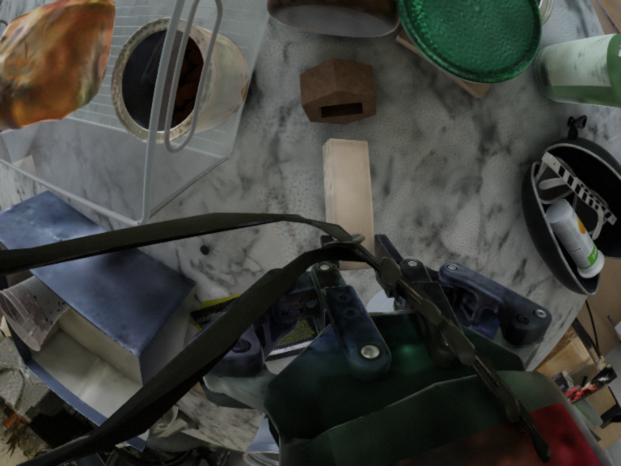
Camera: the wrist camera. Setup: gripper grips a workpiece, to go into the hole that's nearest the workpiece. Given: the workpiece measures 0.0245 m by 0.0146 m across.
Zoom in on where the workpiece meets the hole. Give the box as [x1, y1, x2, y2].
[250, 80, 520, 350]
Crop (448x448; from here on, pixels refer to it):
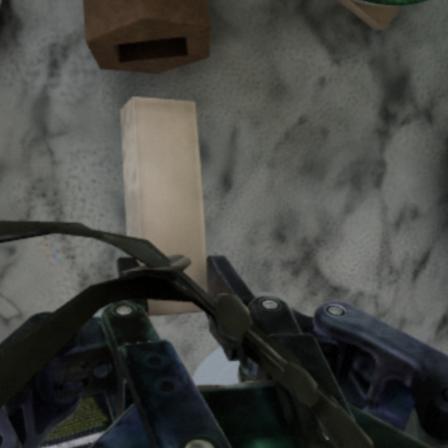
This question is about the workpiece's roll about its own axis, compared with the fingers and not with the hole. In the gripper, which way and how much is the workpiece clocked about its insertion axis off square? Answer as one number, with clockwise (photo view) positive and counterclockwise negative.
13°
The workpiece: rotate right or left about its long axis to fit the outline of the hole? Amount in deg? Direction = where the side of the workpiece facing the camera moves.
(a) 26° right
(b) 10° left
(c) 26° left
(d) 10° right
c
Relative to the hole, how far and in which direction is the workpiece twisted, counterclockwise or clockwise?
It's twisted 26° clockwise.
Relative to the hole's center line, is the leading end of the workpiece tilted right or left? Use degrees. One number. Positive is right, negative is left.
1
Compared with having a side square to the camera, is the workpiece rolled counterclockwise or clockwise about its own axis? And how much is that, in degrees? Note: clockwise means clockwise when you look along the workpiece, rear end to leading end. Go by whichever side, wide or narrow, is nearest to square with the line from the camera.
23° clockwise
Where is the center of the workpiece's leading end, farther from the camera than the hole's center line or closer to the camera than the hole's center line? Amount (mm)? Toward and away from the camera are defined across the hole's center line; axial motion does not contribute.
3.0 mm farther
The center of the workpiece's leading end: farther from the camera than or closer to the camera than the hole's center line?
farther
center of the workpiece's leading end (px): (157, 105)
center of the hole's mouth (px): (151, 50)
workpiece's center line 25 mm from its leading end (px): (161, 170)
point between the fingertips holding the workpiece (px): (170, 280)
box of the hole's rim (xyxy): [112, 36, 187, 62]
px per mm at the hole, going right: 2.7
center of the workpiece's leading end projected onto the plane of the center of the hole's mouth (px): (151, 53)
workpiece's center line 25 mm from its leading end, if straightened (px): (163, 171)
